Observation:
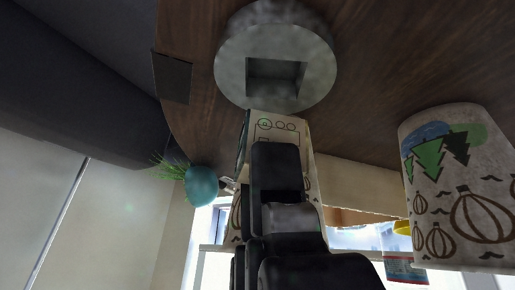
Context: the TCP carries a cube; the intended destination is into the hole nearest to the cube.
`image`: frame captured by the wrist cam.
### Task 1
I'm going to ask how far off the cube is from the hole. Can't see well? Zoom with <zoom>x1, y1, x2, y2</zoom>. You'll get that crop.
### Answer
<zoom>210, 20, 360, 170</zoom>
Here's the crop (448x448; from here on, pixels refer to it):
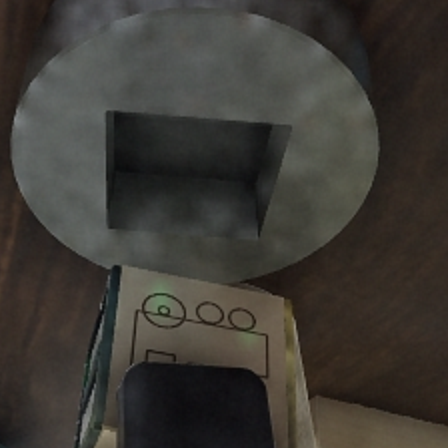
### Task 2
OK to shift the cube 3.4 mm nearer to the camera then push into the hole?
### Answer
No. Twist the cube 10 degrees anticlockwise, as seen from its back end. Then make that move, and push it straight in.
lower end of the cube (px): (181, 324)
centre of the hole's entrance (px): (190, 182)
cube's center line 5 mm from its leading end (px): (180, 347)
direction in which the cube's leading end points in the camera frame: [0.08, -0.88, 0.47]
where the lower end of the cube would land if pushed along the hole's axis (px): (187, 194)
